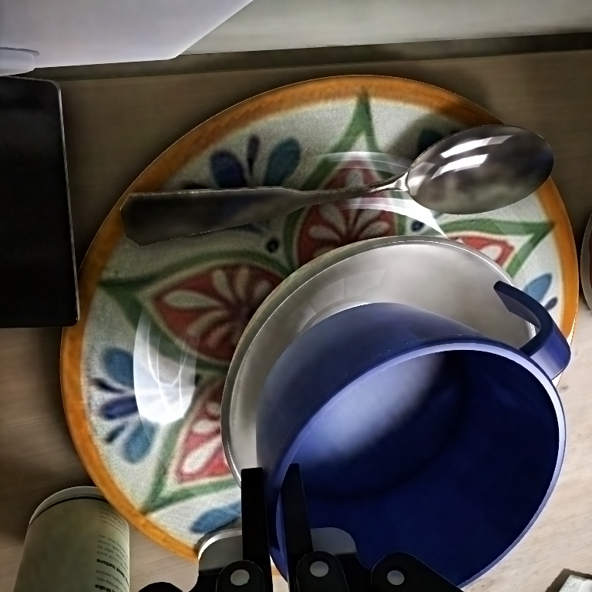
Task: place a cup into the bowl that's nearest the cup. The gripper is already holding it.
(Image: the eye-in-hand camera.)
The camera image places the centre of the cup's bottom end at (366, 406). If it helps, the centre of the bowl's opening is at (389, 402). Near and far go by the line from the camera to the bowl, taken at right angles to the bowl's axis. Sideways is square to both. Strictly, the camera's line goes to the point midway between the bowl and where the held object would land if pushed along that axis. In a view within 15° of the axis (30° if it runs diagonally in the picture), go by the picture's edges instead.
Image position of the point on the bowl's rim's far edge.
(459, 491)
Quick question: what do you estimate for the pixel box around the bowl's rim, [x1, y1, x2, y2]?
[230, 245, 528, 533]
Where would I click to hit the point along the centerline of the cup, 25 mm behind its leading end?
(392, 443)
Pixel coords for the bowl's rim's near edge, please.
(298, 287)
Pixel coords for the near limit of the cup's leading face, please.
(303, 330)
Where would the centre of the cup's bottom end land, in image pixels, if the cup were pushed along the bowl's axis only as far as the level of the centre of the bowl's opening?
(363, 403)
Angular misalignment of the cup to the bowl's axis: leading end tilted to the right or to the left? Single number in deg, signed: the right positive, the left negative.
1
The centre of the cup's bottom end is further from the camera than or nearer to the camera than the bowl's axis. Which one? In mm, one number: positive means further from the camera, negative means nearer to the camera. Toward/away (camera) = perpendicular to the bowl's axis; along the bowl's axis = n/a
-8
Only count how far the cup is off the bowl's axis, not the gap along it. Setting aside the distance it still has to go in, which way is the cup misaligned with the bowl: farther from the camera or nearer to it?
Nearer
